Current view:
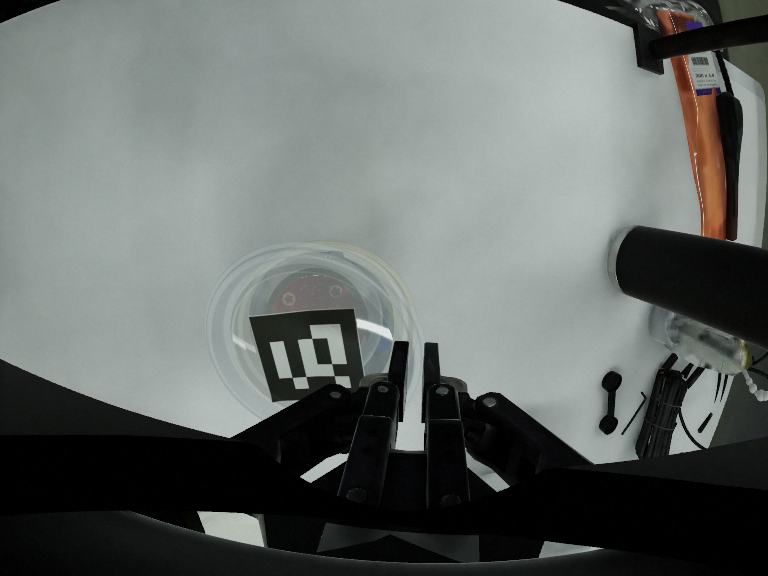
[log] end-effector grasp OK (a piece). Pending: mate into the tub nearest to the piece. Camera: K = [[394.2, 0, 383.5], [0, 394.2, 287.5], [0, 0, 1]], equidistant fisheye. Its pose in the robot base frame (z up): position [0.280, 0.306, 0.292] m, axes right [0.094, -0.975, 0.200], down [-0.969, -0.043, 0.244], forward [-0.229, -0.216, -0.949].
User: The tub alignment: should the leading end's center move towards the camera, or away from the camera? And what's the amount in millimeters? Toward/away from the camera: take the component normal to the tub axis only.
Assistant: Away, 4 mm

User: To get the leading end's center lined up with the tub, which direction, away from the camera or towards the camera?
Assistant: Away

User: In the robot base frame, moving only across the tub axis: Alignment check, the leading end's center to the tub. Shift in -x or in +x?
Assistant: -x

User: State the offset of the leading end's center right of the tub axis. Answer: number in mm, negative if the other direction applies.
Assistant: -8

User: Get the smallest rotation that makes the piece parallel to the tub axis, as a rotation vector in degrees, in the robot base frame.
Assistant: [16, 10, 0]

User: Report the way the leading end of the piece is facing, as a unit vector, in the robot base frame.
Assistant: [0.17, -0.27, -0.95]

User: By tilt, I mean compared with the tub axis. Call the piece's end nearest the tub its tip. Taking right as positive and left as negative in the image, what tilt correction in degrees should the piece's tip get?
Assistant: -17°

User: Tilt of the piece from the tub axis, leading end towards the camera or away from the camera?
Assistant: Towards

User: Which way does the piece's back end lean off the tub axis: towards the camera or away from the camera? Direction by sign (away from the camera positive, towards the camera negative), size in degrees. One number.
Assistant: 8

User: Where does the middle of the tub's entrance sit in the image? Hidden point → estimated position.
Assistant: (325,337)

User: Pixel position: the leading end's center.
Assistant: (311,348)

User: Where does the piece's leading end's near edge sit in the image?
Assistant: (296,254)

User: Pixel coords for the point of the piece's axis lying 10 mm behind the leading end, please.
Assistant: (307,358)

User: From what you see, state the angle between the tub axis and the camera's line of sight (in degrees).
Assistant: 22 degrees

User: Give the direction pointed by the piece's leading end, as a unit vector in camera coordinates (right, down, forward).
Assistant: [0.09, -0.39, 0.92]

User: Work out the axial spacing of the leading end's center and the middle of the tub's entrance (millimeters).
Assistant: 24 mm

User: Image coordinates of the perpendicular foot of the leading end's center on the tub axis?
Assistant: (327,353)

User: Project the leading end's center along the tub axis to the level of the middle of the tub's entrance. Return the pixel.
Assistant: (310,332)

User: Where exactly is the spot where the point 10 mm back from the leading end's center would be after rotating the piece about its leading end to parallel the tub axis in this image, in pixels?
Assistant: (312,355)
